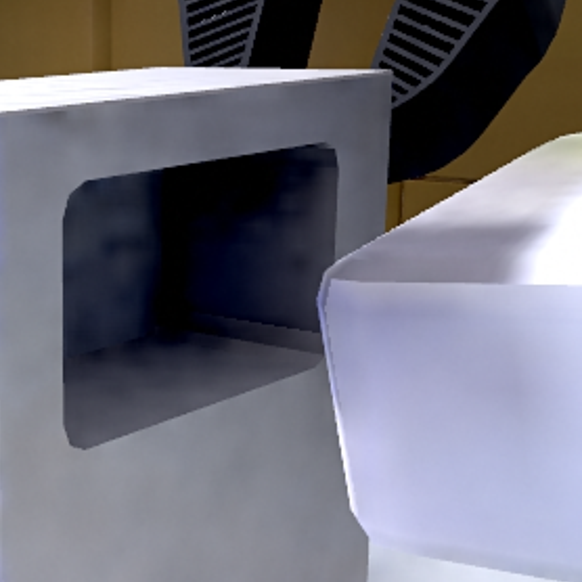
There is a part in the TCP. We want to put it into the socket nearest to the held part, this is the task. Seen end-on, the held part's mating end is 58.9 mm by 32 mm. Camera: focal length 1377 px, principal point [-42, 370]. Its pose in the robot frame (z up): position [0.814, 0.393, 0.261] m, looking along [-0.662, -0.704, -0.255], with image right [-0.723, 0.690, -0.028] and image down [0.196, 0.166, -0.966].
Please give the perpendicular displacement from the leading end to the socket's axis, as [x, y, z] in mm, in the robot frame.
[0.0, 0.0, 0.4]
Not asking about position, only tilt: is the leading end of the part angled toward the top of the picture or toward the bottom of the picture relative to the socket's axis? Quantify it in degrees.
6 deg down
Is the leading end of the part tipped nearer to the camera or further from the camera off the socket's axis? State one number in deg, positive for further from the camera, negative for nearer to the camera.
3
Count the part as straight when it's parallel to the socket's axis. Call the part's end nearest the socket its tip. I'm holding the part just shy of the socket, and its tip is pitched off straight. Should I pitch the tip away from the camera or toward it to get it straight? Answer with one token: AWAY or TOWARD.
TOWARD
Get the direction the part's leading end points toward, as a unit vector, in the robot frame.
[-0.03, -0.99, -0.12]
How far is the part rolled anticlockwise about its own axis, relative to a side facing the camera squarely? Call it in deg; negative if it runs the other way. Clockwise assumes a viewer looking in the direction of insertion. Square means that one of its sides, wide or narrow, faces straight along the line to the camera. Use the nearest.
21
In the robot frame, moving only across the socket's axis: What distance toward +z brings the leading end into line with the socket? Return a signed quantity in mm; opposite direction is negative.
0
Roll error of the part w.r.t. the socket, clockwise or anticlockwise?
Anticlockwise
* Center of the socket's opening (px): [213, 285]
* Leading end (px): [446, 323]
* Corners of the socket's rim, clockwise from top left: [60, 184], [339, 139], [330, 362], [63, 457]
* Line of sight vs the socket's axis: 55 deg
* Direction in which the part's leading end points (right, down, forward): [-0.66, -0.06, 0.75]
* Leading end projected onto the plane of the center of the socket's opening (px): [213, 288]
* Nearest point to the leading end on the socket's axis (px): [446, 319]
